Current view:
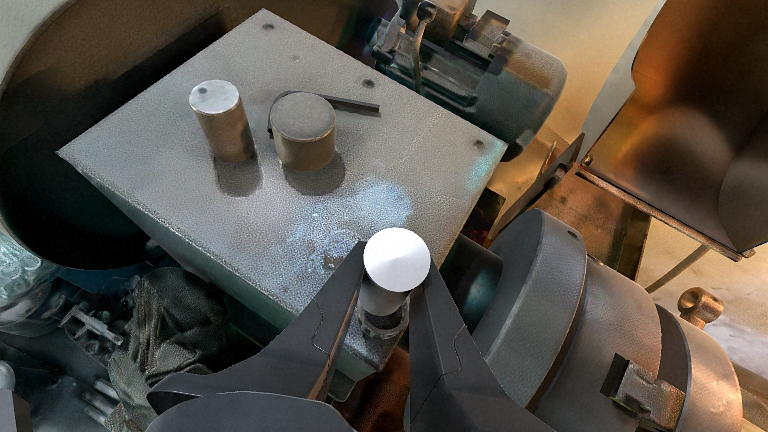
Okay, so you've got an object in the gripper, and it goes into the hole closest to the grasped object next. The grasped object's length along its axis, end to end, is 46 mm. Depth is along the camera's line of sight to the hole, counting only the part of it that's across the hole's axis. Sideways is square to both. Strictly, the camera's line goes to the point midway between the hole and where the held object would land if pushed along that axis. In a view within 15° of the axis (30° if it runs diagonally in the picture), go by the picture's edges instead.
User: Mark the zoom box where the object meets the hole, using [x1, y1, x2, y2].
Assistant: [320, 230, 460, 370]
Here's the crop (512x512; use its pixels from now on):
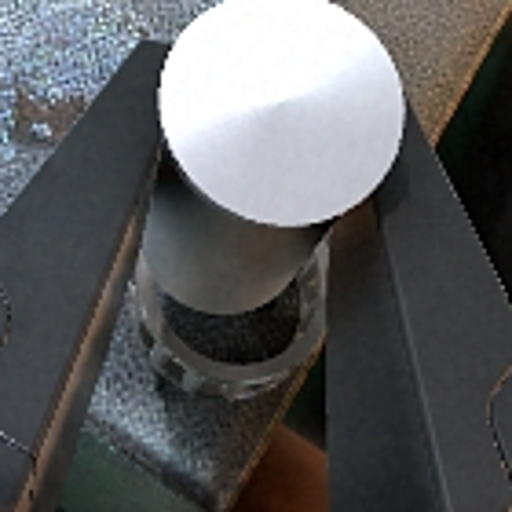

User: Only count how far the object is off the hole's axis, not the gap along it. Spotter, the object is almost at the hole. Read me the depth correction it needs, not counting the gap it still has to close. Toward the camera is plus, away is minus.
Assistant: +2.2 mm

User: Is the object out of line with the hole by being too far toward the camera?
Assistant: No

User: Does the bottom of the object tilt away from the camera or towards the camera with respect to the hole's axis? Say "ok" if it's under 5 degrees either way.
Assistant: ok

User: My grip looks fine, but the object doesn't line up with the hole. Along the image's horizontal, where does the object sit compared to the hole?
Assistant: To the left of it.

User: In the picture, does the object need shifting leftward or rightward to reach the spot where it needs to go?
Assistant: It needs shifting rightward.

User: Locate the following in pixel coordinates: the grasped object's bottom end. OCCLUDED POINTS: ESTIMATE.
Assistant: [222, 230]

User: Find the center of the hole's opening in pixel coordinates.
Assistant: [238, 278]

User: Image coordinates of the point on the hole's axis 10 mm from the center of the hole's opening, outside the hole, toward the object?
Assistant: [251, 258]

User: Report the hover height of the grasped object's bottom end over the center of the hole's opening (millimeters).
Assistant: 6.4 mm

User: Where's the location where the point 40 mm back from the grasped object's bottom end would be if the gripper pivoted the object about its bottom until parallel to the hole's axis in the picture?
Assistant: [280, 117]

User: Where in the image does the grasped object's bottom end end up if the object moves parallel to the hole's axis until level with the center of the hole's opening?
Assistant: [215, 243]
